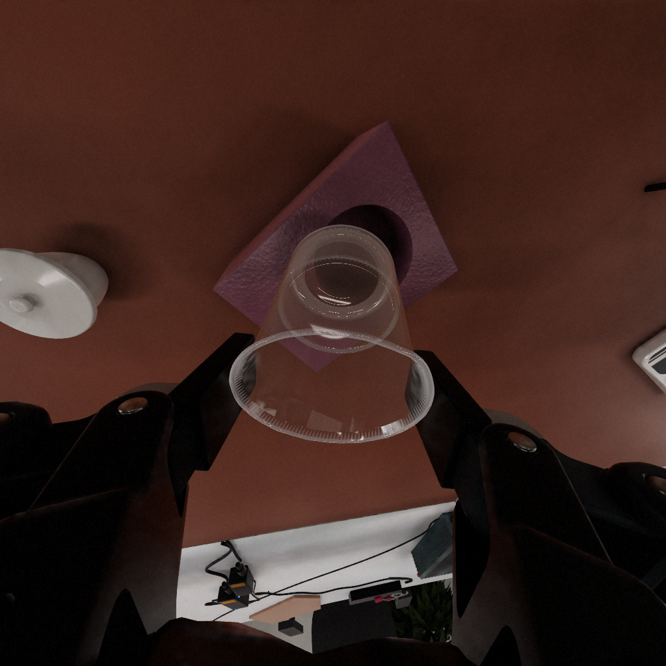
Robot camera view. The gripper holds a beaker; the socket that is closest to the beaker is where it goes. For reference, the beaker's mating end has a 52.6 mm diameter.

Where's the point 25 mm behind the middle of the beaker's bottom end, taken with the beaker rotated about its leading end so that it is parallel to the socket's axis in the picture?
[352, 296]

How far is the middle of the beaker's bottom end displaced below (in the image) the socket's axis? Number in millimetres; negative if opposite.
4.6

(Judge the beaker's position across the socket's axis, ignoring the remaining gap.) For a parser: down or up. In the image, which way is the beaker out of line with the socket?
down

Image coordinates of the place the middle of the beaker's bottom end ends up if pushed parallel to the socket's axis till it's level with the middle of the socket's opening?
[338, 270]

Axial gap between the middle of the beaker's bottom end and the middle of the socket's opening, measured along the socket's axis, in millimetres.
8.0 mm

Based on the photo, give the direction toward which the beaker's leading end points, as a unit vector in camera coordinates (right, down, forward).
[0.07, -0.69, 0.72]

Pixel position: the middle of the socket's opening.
[364, 261]

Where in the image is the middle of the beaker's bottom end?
[341, 276]

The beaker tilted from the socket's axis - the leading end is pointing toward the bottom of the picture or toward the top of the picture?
Up

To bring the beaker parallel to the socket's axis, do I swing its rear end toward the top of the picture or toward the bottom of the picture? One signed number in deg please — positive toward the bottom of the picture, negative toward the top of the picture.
-10

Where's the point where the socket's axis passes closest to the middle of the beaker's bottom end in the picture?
[368, 265]

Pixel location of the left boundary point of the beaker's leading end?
[291, 272]

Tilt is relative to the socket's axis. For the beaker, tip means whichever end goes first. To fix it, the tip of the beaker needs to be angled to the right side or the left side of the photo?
It needs to be angled to the left side.

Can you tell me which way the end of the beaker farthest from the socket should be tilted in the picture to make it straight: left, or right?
Right

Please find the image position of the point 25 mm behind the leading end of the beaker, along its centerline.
[338, 306]

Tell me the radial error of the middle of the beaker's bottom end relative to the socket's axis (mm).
14.5

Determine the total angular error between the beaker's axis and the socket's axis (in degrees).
17
